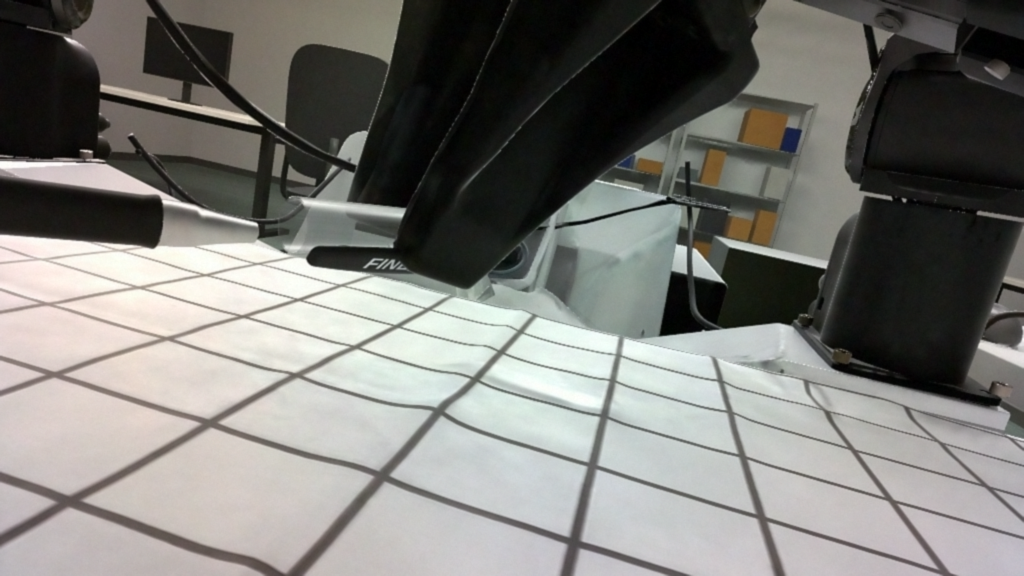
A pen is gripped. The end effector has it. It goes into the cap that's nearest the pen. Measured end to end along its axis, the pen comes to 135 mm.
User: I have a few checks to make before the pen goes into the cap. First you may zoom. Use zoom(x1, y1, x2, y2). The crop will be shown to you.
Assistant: zoom(50, 60, 400, 410)
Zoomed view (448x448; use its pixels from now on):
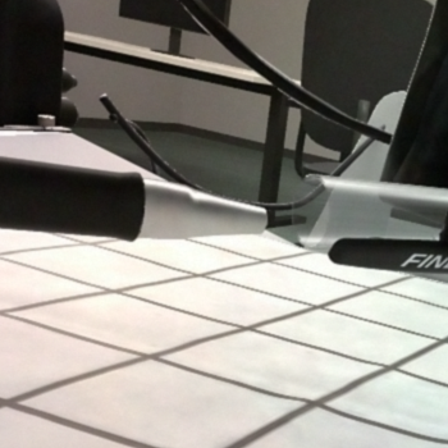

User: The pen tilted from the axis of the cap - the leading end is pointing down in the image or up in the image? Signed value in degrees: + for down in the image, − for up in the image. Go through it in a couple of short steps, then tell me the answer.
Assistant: Leading end at (264, 221)
20 mm back along its center line: (93, 202)
If it were straight, that would be at (100, 212)
The difference has a component of 9.0 px up in the image
At about 8.46 px/mm, that's 9.0 / 8.46 = 1.1 mm
Its rear end leans asin(1.1 / 20) = 3° that way, so its leading end points down in the image
Answer: 3

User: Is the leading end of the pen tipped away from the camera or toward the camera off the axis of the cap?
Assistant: toward

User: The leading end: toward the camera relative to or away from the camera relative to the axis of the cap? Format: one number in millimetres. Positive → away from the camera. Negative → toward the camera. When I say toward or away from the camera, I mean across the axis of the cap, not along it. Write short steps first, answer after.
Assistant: Leading end at (264, 221), cap at (310, 211)
Gap along the axis ≈ 2.2 mm
Pushed straight in, it lands at (280, 222)
Its miss has a component of 30.0 px away from the camera
Scale that way ≈ 3.82 px/mm
Offset = 30.0 / 3.82 = 7.9 mm
Answer: 7.9

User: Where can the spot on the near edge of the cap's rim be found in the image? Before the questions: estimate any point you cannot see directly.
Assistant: (329, 212)

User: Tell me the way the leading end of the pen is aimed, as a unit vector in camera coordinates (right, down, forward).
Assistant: [0.77, 0.05, 0.64]
